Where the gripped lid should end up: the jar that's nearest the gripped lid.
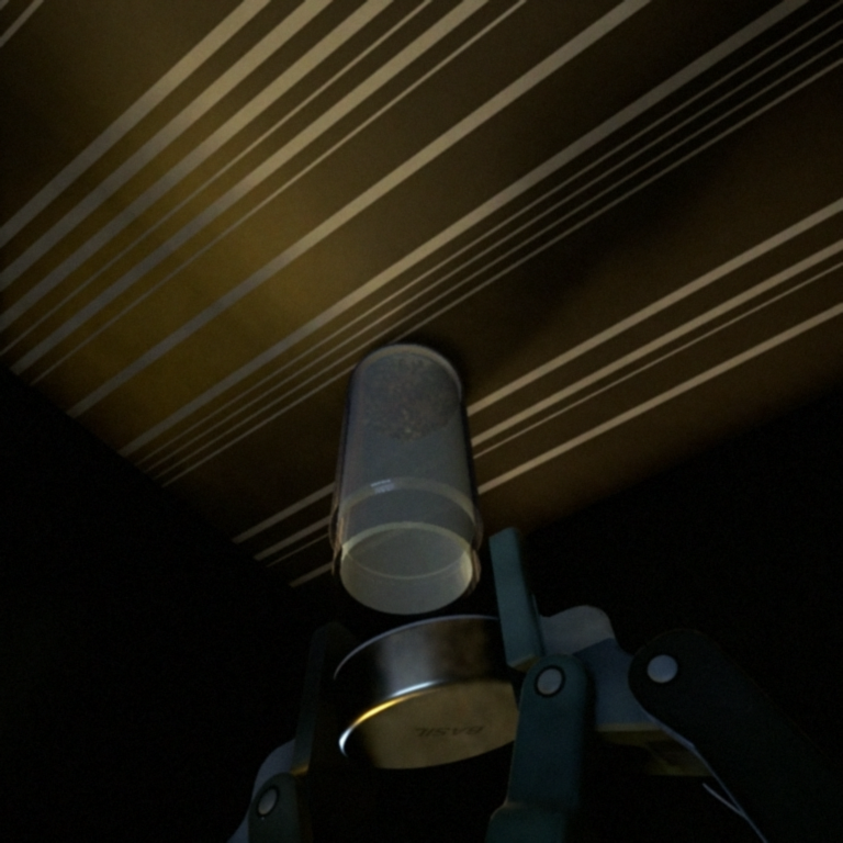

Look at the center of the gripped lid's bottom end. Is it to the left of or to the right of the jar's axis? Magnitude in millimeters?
6.2 mm right
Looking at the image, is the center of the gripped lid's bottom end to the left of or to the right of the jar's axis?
Right
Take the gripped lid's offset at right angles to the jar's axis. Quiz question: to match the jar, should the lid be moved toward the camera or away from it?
Away from it
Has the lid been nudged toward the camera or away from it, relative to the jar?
Toward it
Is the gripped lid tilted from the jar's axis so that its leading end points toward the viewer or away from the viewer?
Toward
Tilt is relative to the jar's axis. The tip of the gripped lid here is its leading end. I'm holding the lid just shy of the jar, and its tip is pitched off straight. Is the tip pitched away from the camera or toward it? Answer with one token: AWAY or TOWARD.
TOWARD
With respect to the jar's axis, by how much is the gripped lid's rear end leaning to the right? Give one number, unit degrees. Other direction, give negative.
+9
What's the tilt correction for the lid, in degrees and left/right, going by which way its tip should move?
9° right
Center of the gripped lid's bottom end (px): (434, 666)
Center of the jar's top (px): (406, 539)
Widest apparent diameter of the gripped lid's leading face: 203 px
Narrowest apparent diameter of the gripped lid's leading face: 86 px
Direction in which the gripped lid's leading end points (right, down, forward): [-0.18, -0.70, 0.69]
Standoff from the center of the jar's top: 43.6 mm
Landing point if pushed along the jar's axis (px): (428, 522)
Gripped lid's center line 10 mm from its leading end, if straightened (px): (436, 709)
